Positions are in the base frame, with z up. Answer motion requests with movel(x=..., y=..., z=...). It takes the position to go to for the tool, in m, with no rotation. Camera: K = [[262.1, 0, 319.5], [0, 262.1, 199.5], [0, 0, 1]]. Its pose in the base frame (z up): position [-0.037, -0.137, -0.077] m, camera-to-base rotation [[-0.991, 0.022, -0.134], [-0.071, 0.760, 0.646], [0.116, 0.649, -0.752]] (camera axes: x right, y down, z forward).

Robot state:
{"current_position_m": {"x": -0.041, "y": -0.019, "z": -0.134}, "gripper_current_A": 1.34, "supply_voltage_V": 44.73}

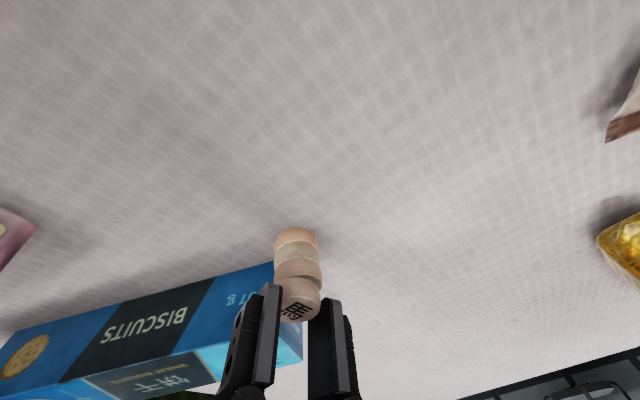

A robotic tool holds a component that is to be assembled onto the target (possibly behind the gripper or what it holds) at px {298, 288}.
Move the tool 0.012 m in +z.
movel(x=-0.041, y=-0.019, z=-0.122)
